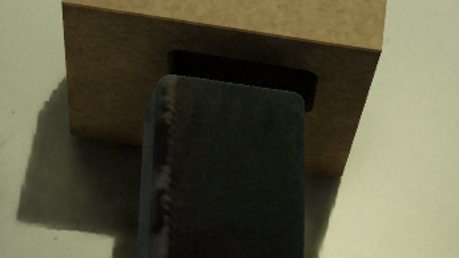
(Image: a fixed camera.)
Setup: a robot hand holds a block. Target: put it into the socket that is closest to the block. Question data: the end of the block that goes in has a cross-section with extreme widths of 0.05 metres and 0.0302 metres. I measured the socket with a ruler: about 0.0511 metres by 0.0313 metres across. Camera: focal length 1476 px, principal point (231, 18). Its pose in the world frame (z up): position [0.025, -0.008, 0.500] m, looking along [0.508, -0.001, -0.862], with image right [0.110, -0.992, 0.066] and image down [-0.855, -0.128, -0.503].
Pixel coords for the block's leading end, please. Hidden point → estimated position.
(224, 95)
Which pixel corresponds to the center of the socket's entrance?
(241, 82)
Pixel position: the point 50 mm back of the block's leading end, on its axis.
(219, 242)
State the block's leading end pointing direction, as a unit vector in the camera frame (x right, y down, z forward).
[0.02, -0.90, 0.44]
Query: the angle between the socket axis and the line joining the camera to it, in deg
61.9°
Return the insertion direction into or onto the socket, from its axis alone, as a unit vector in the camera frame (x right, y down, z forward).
[0.14, -0.85, 0.51]
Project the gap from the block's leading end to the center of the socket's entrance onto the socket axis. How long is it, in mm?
9.8 mm
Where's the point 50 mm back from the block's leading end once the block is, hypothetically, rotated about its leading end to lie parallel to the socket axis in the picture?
(201, 236)
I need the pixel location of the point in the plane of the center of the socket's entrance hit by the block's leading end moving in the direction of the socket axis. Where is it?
(228, 69)
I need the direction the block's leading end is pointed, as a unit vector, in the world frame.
[0.99, 0.09, 0.07]
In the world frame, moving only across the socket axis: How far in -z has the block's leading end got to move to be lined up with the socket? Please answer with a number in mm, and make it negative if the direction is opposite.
7.2
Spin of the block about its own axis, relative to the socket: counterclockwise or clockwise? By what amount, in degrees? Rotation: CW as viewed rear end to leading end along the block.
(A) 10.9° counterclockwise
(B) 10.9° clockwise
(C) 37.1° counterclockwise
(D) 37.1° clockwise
B
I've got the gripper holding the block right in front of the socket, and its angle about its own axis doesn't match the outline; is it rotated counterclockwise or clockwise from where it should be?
It's rotated 10.9° clockwise from where it should be.
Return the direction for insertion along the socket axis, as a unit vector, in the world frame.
[1.00, -0.03, 0.00]
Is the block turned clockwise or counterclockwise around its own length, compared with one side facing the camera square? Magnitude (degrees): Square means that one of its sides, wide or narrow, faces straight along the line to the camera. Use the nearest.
clockwise, 13.4°
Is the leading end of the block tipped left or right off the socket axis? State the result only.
left
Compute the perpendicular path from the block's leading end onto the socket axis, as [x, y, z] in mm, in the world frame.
[-0.1, -5.0, -7.2]
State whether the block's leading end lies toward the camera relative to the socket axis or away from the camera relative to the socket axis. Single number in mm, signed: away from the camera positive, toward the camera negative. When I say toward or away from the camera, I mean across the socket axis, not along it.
-7.2
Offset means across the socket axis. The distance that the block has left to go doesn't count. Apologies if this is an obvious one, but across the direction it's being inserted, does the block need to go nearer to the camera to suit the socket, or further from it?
further
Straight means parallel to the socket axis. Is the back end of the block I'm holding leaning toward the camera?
No.
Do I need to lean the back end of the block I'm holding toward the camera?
Yes.
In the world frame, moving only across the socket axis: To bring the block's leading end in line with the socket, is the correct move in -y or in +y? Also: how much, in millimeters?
-y, 5.0 mm
